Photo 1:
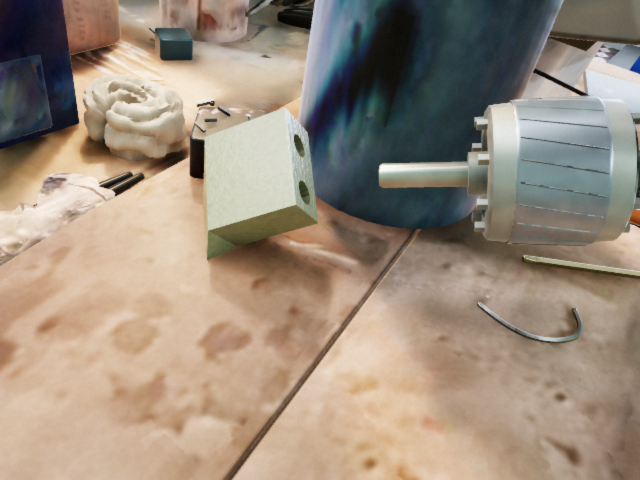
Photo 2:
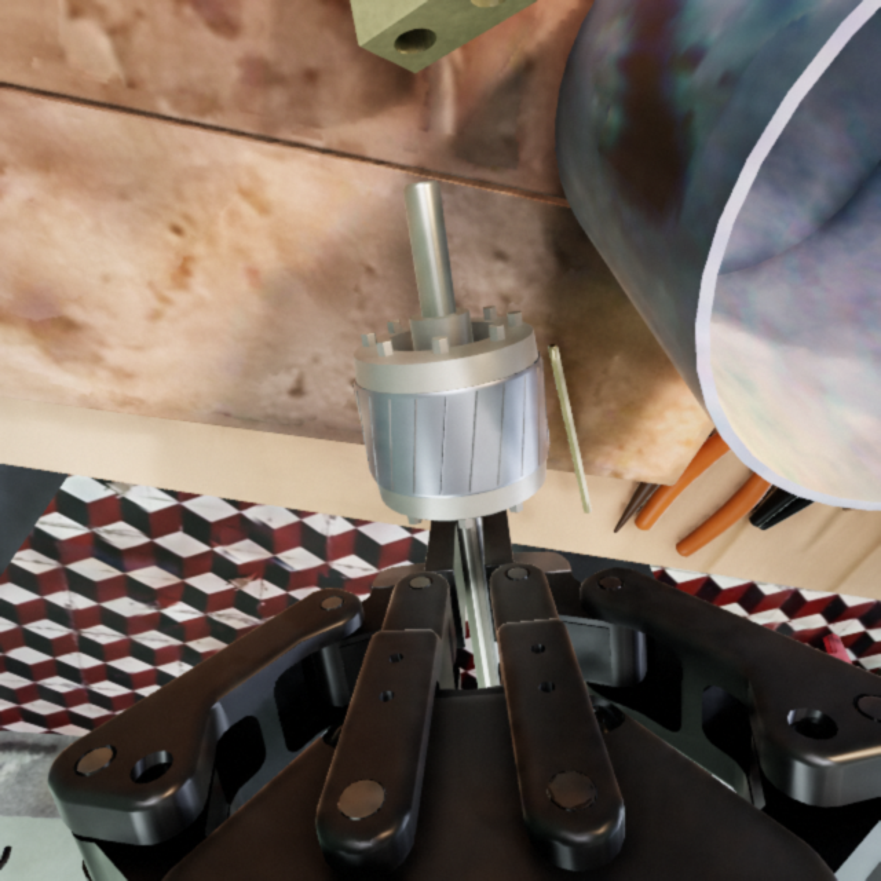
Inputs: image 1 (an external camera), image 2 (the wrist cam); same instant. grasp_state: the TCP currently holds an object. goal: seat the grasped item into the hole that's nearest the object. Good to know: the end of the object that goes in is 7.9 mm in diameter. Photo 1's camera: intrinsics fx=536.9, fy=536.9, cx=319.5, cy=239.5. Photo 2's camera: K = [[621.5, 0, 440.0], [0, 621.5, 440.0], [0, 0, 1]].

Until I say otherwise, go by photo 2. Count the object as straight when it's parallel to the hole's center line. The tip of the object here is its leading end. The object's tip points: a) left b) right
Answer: b
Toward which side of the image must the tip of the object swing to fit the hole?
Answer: Left
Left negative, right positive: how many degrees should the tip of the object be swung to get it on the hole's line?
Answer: -3°
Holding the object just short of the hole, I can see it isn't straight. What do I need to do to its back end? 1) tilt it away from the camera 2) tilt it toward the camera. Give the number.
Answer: 2
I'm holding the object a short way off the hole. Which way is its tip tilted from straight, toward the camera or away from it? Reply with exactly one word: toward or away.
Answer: toward
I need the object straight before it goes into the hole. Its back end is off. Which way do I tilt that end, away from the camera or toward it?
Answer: Toward the camera.
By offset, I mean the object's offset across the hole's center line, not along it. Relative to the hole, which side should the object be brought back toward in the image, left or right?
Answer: Right
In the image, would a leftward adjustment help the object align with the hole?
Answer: No
